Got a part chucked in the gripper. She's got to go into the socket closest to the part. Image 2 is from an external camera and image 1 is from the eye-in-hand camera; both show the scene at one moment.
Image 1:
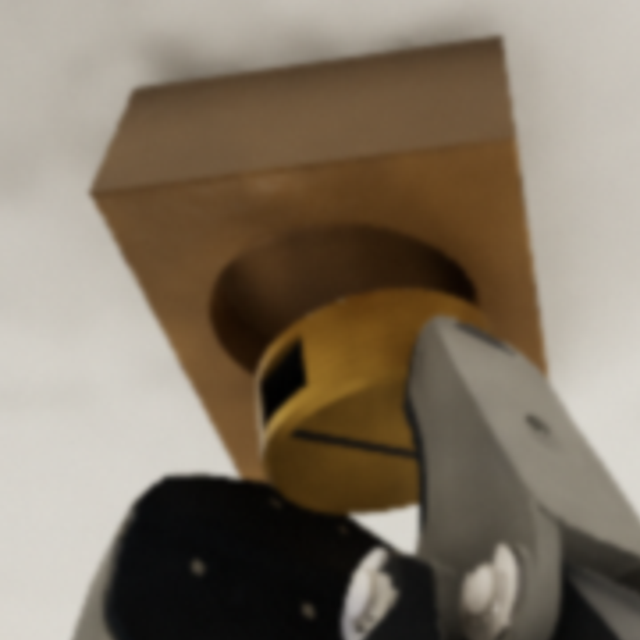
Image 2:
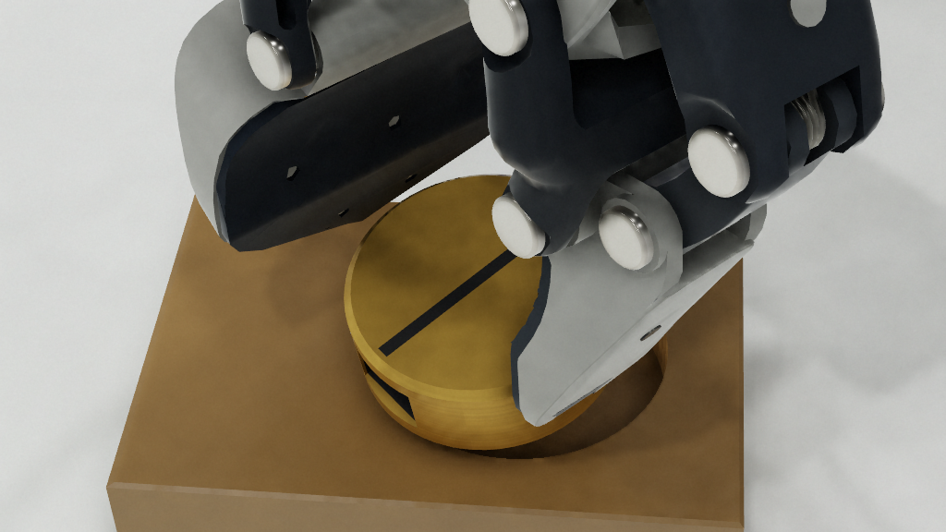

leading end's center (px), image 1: (377, 362)
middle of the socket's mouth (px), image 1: (346, 320)
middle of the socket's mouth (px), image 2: (519, 345)
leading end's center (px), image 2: (491, 338)
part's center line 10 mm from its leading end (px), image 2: (483, 301)
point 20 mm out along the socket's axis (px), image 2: (518, 252)
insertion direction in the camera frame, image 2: [0.02, 0.72, 0.70]
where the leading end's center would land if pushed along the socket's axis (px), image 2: (492, 366)
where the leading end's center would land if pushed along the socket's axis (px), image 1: (378, 331)
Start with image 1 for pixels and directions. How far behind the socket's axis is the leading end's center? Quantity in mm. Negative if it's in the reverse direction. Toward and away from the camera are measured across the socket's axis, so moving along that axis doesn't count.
+2.5
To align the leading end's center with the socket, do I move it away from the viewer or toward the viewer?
toward
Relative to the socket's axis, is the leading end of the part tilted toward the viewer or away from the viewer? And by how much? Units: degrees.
2° toward
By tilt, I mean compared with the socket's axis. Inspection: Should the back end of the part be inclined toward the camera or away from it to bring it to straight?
The back end should be inclined 2° toward the camera.
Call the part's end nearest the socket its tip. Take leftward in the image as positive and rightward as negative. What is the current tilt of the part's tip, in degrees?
12°
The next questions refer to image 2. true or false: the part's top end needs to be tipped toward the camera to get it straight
false
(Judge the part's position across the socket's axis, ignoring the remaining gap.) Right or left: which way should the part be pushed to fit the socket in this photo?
It should be pushed to the right.
